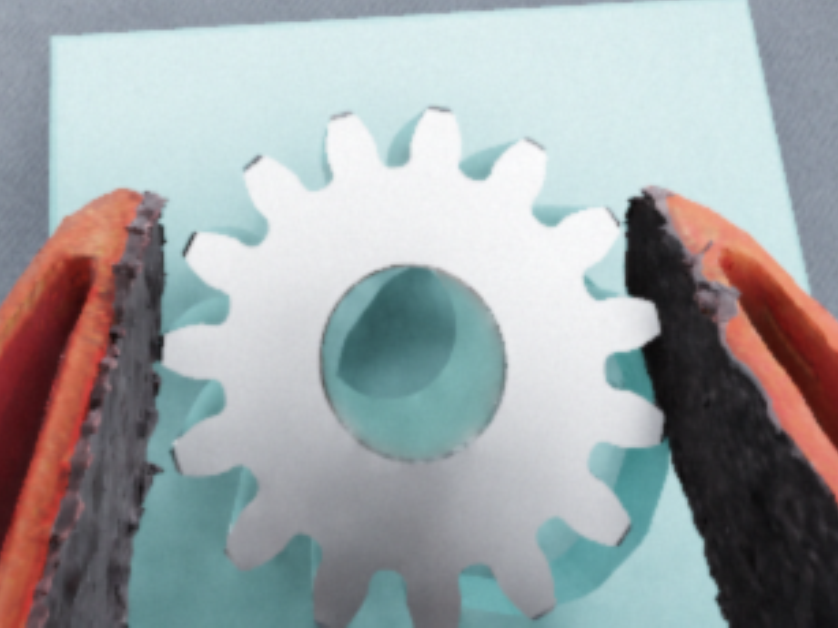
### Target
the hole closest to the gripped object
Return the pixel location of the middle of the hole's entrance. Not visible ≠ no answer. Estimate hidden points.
(499, 419)

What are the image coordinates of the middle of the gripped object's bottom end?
(386, 324)

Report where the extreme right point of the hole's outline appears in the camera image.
(669, 419)

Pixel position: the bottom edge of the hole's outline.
(511, 615)

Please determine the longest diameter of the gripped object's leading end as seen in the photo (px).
413

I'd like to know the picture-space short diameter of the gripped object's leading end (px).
387

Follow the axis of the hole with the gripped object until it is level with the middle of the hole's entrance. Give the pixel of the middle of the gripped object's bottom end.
(367, 317)

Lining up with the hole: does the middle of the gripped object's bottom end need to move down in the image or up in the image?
Down

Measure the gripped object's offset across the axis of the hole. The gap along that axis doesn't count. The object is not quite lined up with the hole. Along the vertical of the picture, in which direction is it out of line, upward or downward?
Upward

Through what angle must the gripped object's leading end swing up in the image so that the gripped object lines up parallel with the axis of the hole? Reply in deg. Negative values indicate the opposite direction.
-4

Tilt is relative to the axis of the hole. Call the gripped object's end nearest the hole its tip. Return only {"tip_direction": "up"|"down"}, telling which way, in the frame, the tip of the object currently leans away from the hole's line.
{"tip_direction": "up"}

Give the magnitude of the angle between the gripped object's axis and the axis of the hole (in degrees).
4
